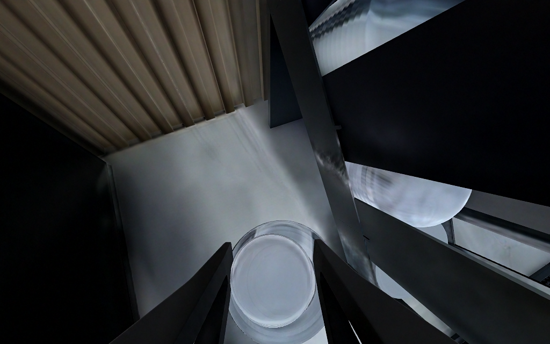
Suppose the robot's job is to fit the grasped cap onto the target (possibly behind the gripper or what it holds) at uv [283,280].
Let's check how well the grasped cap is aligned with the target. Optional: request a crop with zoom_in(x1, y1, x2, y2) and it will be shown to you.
zoom_in(190, 204, 330, 344)
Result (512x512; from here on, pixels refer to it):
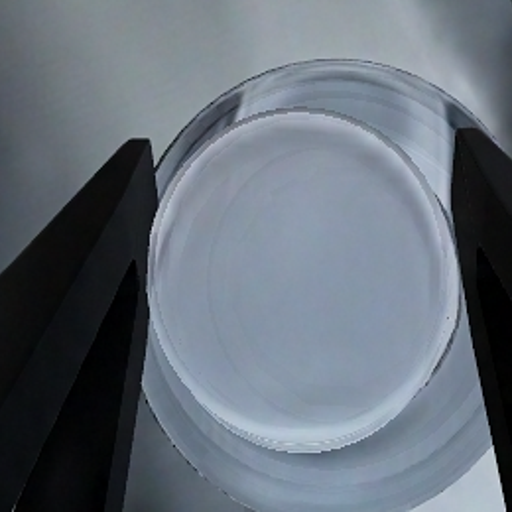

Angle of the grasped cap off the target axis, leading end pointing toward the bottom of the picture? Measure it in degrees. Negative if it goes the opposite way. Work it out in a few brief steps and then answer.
Leading end at [305, 276]
20 mm back along its center line: [307, 253]
If it were straight, that would be at [306, 283]
The difference has a component of 29.2 px toward the top of the picture
At about 8.76 px/mm, that's 29.2 / 8.76 = 3.3 mm
Its rear end leans asin(3.3 / 20) = 9° that way, so its leading end points toward the bottom of the picture
Answer: 9

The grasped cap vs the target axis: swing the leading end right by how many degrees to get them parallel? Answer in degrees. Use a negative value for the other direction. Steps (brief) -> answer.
Leading end at [305, 276]
20 mm back along its center line: [307, 253]
If it were straight, that would be at [306, 283]
The difference has a component of 0.8 px right
At about 7.87 px/mm, that's 0.8 / 7.87 = 0.1 mm
Its rear end leans asin(0.1 / 20) = 0° that way
Answer: 0

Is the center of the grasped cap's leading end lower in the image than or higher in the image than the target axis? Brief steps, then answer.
Leading end at [305, 276], target at [340, 280]
Gap along the axis ≈ 3.7 mm
Pushed straight on, it lands at [304, 275]
Its miss has a component of 4.7 px toward the top of the picture
Scale that way ≈ 7.29 px/mm
Offset = 4.7 / 7.29 = 0.6 mm
Answer: higher

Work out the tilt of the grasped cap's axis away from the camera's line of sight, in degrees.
7°

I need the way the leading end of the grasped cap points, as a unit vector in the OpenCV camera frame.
[-0.02, 0.56, 0.83]
